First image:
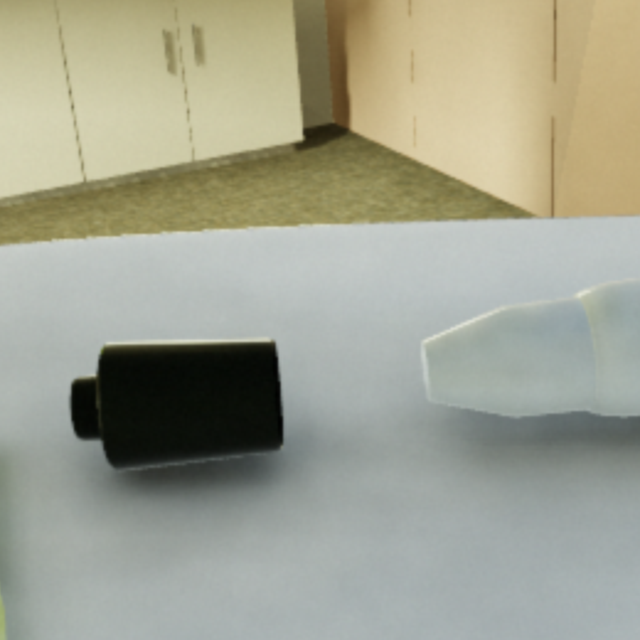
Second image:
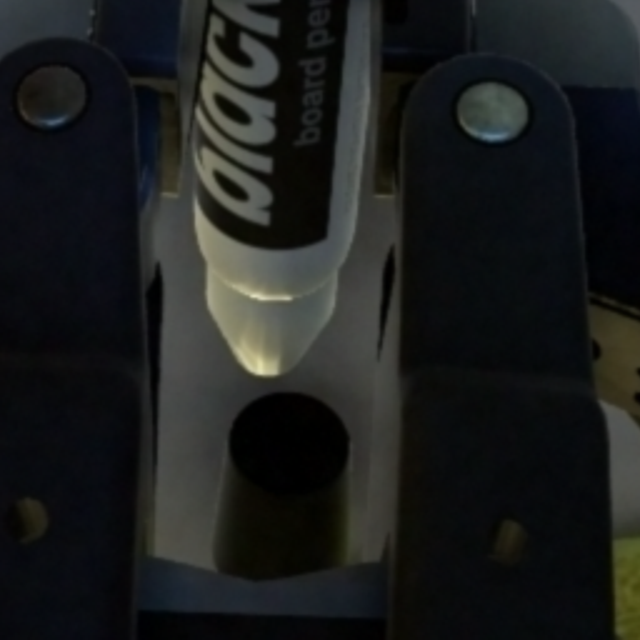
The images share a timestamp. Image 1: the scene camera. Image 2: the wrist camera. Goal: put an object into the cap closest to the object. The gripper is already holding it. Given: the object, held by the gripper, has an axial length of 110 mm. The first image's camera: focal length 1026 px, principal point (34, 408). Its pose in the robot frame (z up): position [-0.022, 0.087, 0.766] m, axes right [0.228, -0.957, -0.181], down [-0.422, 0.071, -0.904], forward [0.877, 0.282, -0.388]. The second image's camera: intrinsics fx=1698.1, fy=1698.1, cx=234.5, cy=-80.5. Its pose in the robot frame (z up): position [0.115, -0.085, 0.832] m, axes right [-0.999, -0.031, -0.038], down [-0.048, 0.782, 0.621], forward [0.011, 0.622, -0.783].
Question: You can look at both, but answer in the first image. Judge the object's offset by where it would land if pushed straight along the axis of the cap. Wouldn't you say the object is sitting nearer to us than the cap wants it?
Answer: No
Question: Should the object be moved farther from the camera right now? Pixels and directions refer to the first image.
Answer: No
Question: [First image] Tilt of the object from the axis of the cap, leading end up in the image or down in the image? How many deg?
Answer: Down, 2°
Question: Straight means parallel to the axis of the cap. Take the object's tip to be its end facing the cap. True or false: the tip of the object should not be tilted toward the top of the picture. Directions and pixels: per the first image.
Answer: False
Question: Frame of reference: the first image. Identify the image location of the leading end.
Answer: (425, 371)
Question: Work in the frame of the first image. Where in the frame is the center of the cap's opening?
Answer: (276, 394)
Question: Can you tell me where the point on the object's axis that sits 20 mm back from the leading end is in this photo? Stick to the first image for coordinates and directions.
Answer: (593, 351)
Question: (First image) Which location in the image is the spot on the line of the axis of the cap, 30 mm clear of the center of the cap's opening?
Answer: (519, 377)
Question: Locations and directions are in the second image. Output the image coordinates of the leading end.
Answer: (268, 346)
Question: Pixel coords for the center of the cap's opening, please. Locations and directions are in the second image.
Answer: (289, 443)
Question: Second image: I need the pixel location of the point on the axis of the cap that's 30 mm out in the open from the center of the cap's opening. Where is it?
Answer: (302, 284)
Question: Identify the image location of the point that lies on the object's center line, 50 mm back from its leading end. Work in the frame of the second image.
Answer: (284, 38)
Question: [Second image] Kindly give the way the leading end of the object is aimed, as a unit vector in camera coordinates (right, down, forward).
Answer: [-0.02, 0.76, 0.65]
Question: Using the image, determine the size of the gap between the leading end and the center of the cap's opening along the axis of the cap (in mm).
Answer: 19.2 mm
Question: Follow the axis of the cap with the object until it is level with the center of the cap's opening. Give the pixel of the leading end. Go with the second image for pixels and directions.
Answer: (261, 444)
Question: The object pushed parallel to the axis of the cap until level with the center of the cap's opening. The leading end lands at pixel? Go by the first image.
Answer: (276, 382)
